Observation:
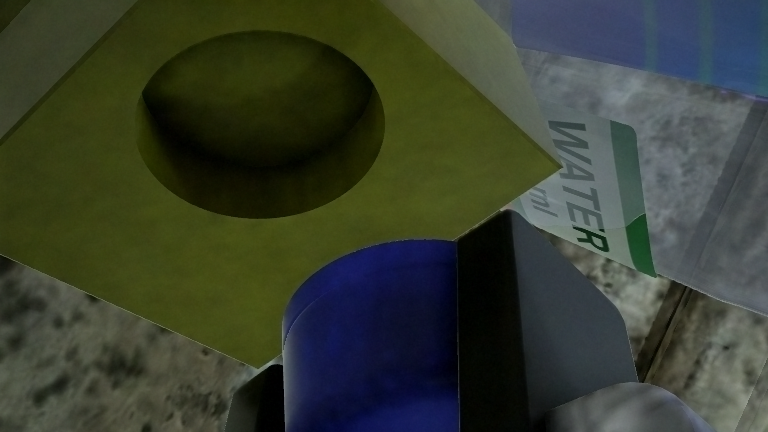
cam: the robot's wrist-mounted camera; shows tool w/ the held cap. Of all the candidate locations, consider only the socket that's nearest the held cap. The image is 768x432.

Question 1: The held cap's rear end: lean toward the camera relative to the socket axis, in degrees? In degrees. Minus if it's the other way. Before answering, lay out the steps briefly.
If it were straight, the held cap would be seen about 55° from end-on
It's seen about 53° from end-on
Its rear end leans 55 - 53 = 2° toward the camera, so its leading end points away from the camera
Answer: 2
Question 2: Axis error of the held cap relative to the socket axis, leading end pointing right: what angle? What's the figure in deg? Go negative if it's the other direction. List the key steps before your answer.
Leading end at [409, 323]
10 mm back along its center line: [419, 393]
If it were straight, that would be at [423, 394]
The difference has a component of 4.2 px left
At about 8.78 px/mm, that's 4.2 / 8.78 = 0.5 mm
Its rear end leans asin(0.5 / 10) = 3° that way, so its leading end points right
Answer: 3
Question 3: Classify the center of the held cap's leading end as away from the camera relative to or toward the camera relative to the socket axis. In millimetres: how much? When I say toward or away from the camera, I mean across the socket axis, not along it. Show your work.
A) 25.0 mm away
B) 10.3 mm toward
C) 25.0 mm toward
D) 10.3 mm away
Leading end at [409, 323], socket at [262, 134]
Gap along the axis ≈ 26.1 mm
Pushed straight in, it lands at [380, 174]
Its miss has a component of 55.0 px away from the camera
Scale that way ≈ 5.35 px/mm
Offset = 55.0 / 5.35 = 10.3 mm
Answer: D
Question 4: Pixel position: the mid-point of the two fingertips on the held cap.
[416, 348]
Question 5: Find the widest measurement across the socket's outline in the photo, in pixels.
250 px
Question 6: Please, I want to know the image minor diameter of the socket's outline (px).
188 px
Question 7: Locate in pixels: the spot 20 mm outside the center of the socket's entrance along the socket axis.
[270, 248]
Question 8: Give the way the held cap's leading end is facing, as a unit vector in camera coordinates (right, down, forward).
[-0.09, -0.71, 0.70]
